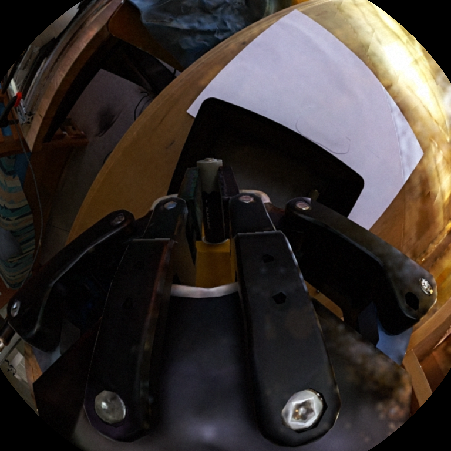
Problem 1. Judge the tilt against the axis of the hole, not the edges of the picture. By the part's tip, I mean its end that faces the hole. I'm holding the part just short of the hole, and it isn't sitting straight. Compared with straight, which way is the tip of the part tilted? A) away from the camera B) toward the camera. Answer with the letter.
A
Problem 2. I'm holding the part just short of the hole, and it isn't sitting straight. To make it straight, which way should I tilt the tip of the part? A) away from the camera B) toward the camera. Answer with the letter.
B
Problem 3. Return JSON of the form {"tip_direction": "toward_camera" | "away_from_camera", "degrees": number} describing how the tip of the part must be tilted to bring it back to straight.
{"tip_direction": "toward_camera", "degrees": 5}
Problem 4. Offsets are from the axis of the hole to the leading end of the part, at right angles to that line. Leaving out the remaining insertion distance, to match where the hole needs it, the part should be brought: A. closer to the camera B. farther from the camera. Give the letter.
B
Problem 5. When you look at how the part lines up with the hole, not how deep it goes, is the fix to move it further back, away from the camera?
Yes
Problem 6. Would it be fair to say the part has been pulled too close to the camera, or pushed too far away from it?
pulled
